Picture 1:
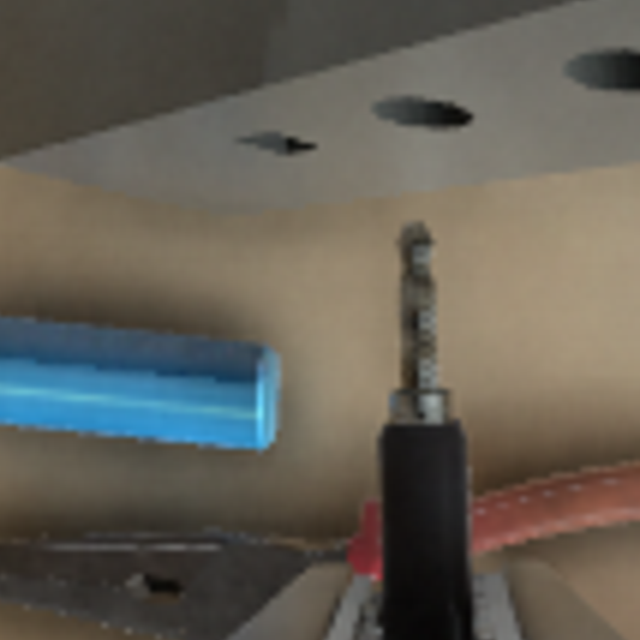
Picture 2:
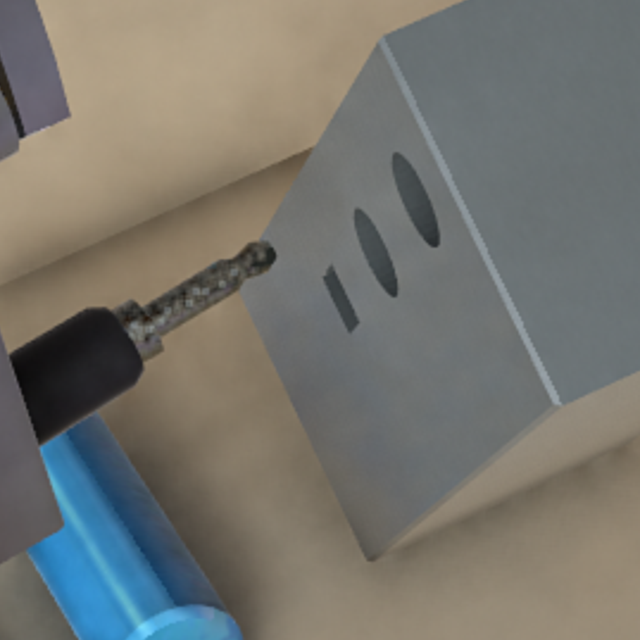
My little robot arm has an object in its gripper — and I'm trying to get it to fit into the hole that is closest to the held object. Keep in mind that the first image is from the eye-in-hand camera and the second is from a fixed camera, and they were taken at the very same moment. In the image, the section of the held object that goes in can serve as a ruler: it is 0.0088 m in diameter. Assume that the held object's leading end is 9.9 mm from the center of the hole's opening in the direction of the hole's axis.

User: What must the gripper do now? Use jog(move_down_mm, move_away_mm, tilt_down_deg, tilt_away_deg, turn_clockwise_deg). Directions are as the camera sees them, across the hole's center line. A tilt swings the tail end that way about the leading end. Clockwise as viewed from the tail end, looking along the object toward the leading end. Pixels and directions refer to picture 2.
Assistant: jog(4.4, 3.5, -7, 2, 0)
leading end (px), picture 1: (414, 221)
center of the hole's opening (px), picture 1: (422, 114)
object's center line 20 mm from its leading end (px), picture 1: (422, 451)
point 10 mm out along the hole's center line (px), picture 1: (415, 233)
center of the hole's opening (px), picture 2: (375, 252)
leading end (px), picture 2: (272, 248)
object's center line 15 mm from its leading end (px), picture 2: (141, 328)
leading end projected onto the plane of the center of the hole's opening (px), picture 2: (365, 207)
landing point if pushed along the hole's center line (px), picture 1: (421, 95)

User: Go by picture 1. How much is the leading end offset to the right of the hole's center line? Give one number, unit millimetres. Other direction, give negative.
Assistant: -0.2

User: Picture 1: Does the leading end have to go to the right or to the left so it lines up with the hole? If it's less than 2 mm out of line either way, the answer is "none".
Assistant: none
